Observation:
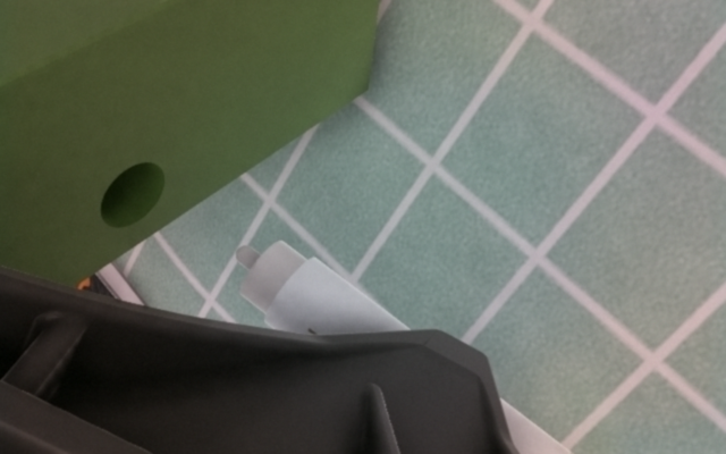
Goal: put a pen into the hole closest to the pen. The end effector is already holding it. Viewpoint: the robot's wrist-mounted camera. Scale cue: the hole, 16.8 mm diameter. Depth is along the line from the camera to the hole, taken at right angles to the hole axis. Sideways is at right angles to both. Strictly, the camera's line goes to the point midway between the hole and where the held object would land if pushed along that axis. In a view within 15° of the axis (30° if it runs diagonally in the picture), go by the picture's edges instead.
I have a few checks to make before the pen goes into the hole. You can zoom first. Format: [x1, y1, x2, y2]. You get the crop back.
[10, 30, 410, 430]
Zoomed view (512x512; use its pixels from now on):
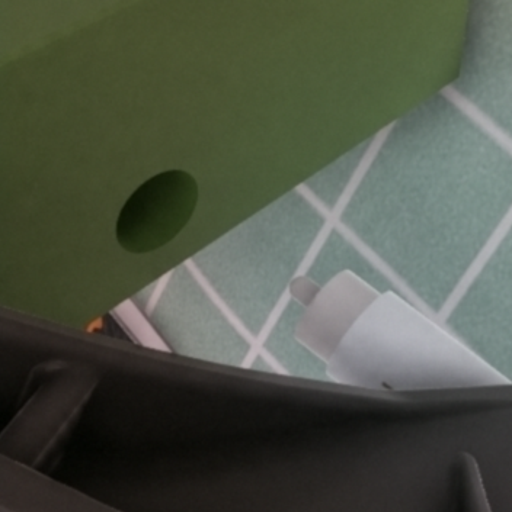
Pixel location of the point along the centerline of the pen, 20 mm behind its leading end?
(394,359)
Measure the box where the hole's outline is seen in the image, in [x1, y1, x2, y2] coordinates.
[115, 169, 198, 253]
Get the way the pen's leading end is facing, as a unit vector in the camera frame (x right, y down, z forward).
[-0.79, -0.58, 0.17]
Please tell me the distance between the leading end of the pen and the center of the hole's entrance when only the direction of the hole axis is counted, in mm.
31.1 mm
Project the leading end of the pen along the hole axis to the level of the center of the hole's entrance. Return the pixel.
(161,175)
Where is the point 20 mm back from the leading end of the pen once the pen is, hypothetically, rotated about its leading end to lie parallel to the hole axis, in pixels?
(386,357)
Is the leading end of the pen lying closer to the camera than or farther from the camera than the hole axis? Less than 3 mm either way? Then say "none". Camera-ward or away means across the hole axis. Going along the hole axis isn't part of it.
closer
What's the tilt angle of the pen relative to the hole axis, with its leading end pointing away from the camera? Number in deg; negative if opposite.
-12
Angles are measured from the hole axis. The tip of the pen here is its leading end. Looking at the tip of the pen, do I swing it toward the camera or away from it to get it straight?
Away
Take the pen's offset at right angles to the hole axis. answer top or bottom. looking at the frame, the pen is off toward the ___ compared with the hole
top
